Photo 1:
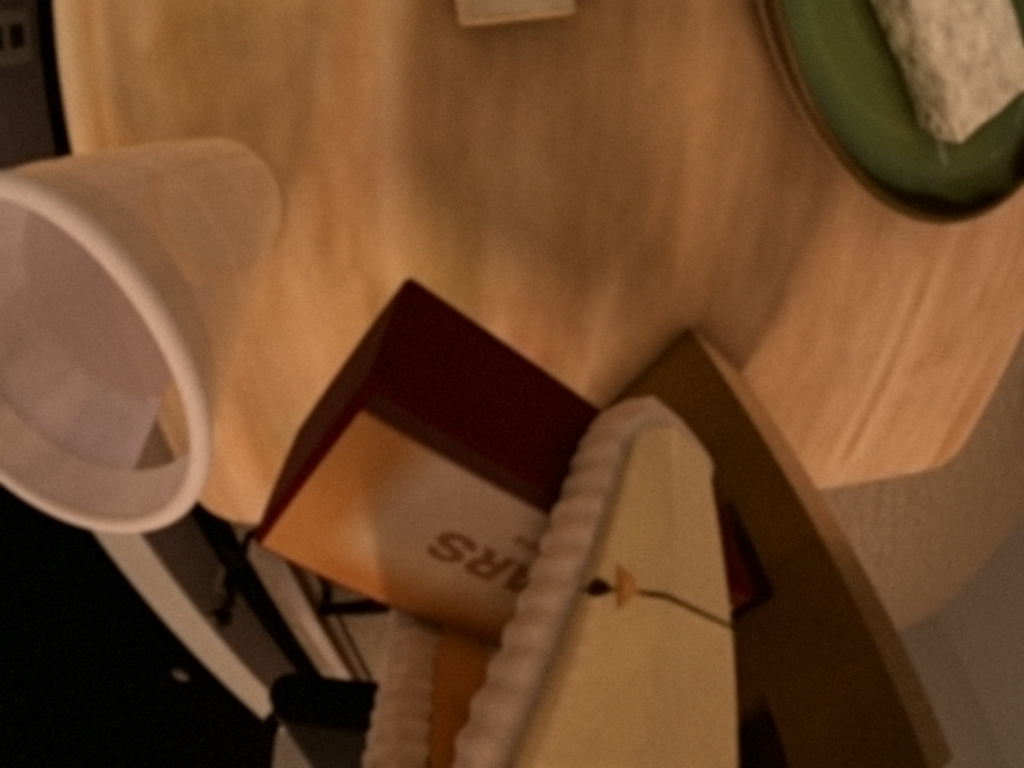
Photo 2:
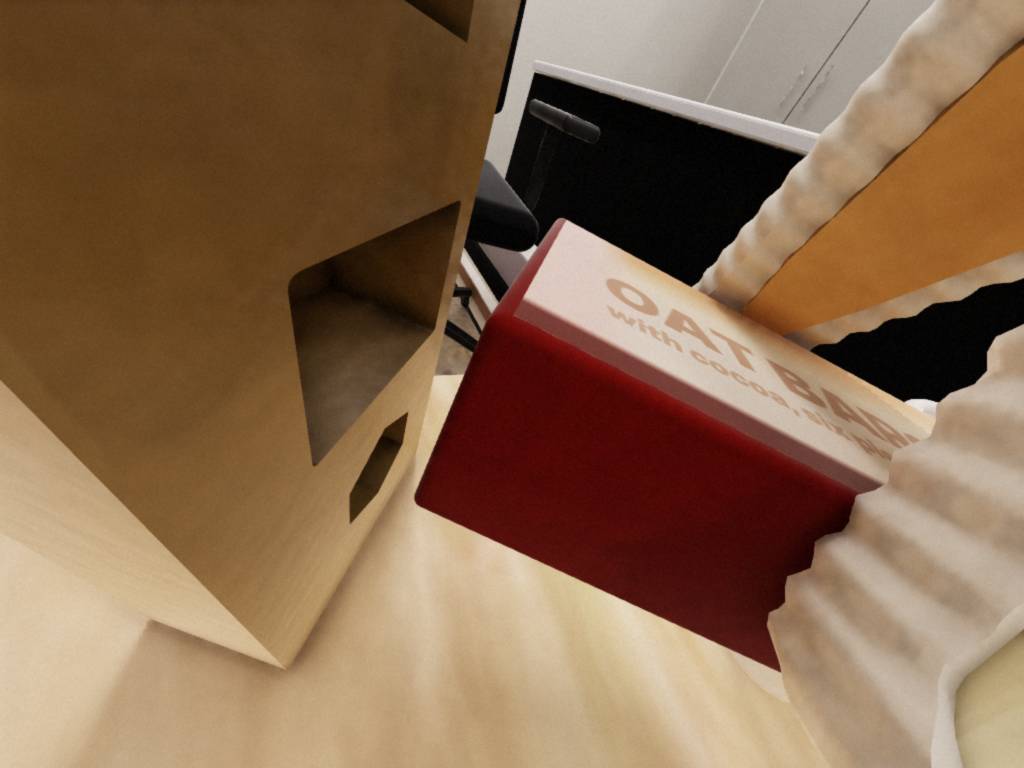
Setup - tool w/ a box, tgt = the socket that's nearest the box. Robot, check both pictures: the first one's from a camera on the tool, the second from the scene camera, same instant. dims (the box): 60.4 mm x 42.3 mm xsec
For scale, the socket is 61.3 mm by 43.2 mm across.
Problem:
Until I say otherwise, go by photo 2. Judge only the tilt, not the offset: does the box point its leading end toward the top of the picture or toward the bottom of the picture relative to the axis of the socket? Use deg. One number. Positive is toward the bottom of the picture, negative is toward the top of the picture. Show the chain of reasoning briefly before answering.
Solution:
Leading end at x=495, y=337
50 mm back along its center line: x=695, y=439
If it were straight, that would be at x=705, y=427
The difference has a component of 14.6 px toward the bottom of the picture
At about 4.54 px/mm, that's 14.6 / 4.54 = 3.2 mm
Its rear end leans asin(3.2 / 50) = 4° that way, so its leading end points toward the top of the picture
Final answer: -4
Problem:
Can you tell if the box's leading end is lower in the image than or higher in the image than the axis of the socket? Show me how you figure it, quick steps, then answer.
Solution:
Leading end at x=495, y=337, socket at x=397, y=316
Gap along the axis ≈ 23.7 mm
Pushed straight in, it lands at x=391, y=293
Its miss has a component of 19.3 px toward the top of the picture
Scale that way ≈ 4.49 px/mm
Offset = 19.3 / 4.49 = 4.3 mm
Final answer: higher
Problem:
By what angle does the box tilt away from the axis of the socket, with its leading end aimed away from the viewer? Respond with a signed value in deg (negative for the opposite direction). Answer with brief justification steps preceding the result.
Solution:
Leading end at x=495, y=337
50 mm back along its center line: x=695, y=439
If it were straight, that would be at x=705, y=427
The difference has a component of 3.1 px away from the viewer
At about 2.89 px/mm, that's 3.1 / 2.89 = 1.1 mm
Its rear end leans asin(1.1 / 50) = 1° that way, so its leading end points toward the viewer
Final answer: -1
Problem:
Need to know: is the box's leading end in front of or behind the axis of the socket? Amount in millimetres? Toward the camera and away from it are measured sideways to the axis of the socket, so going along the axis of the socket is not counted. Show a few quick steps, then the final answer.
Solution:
Photo 2: leading end at x=495, y=337, socket at x=397, y=316
Photo 1: leading end at x=661, y=588, socket at x=686, y=589
Let g be the gap along the axis, d the offset away from photo 2's camera, and s the offset downward in photo 2
s ≈ -4.3 mm
In photo 2 it looks 19.5 mm out along the axis: 0.94 g + 0.35 d + 0.01 s = 19.5
In photo 1 it looks 7.7 mm out along the axis: 0.61 g + 0.77 d + 0.17 s = 7.7
Solving: g = 23.7 mm, d = -7.8 mm
Final answer: in front, 7.8 mm
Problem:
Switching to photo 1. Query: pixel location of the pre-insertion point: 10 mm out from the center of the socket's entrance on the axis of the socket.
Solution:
x=670, y=583
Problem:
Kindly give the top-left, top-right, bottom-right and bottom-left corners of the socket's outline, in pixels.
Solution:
x=614, y=582, x=731, y=498, x=775, y=595, x=637, y=675
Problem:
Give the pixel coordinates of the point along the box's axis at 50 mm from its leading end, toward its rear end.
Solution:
x=549, y=534
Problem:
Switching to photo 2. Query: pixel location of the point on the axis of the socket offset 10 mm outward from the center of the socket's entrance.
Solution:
x=436, y=333
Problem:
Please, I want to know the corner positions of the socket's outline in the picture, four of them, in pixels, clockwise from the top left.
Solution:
x=285, y=277, x=462, y=199, x=434, y=330, x=313, y=469
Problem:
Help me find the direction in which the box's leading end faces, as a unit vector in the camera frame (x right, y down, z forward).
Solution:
[-0.89, -0.44, -0.06]
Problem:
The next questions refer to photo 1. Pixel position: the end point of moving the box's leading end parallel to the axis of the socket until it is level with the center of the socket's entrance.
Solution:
x=700, y=602
